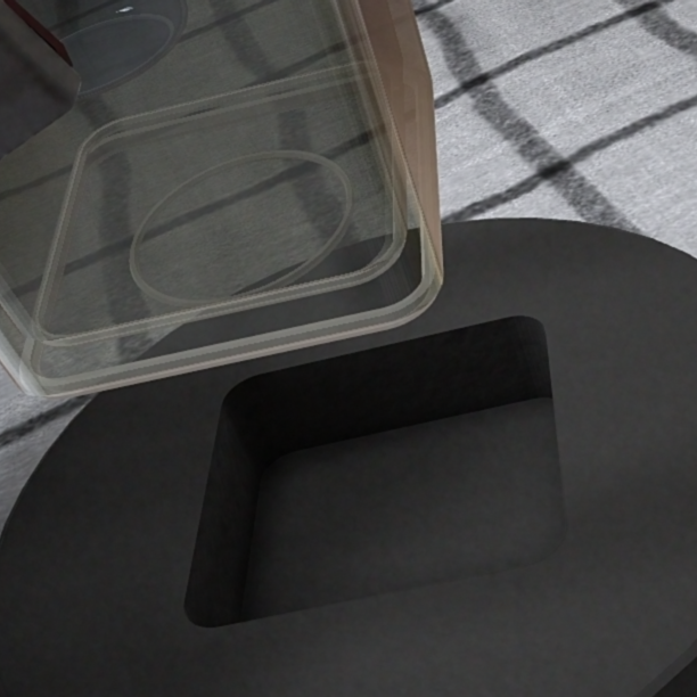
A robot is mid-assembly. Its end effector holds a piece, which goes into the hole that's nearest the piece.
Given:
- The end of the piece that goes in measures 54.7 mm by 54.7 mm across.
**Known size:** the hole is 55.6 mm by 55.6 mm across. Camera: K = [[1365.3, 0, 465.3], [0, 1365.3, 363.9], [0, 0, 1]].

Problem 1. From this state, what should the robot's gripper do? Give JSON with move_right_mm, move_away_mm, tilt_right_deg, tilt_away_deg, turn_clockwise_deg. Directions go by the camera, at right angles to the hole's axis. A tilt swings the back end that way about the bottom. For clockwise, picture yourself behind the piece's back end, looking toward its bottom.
{"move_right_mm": 4.2, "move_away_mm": -0.1, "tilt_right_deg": 0, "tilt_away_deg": 6, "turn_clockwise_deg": 0}
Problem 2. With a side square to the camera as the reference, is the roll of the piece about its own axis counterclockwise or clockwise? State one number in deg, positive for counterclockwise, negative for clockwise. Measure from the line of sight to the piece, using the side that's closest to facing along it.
-19
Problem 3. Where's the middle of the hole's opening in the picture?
(376, 458)
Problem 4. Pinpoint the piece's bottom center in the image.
(243, 228)
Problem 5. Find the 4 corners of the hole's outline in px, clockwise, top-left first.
(226, 381), (543, 308), (569, 556), (177, 635)
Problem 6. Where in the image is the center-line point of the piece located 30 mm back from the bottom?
(153, 32)
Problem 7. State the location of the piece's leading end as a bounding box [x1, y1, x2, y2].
[14, 71, 448, 415]
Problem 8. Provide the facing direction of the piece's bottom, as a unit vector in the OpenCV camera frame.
[0.24, 0.69, 0.68]
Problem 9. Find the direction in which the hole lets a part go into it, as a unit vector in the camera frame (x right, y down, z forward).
[0.26, 0.75, 0.60]
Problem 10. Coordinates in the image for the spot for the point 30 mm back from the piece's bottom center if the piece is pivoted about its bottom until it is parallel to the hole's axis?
(151, 22)
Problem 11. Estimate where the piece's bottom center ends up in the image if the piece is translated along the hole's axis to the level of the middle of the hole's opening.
(350, 468)
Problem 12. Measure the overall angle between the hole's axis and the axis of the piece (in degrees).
6°
